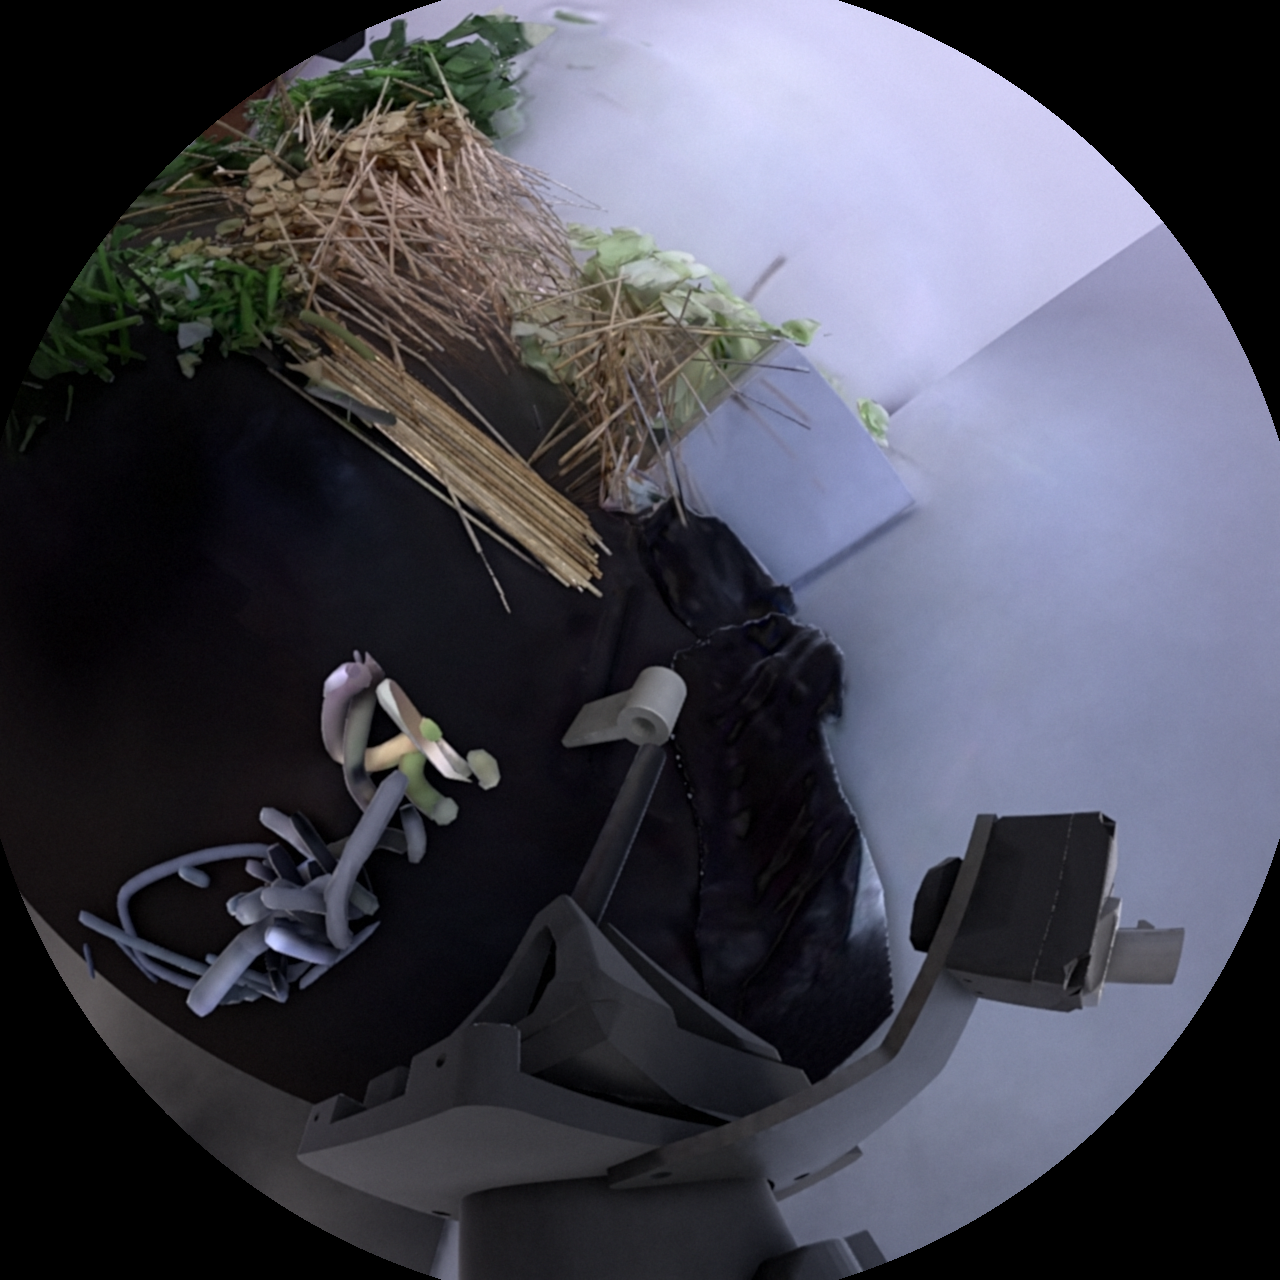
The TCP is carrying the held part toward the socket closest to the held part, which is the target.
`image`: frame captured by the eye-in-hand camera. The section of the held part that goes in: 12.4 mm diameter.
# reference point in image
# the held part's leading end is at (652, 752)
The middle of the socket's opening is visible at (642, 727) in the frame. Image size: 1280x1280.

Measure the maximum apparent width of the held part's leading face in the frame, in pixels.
27 px
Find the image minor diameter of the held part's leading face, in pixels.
17 px
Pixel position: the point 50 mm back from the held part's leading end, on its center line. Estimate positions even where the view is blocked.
(613, 844)
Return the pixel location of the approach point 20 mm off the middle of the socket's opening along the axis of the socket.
(627, 758)
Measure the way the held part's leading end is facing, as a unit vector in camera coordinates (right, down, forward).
[0.31, -0.54, 0.78]
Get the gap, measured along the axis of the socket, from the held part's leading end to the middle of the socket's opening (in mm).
11.5 mm
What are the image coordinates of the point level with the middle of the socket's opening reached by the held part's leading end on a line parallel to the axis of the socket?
(660, 735)
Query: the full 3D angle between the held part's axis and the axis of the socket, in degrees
0°
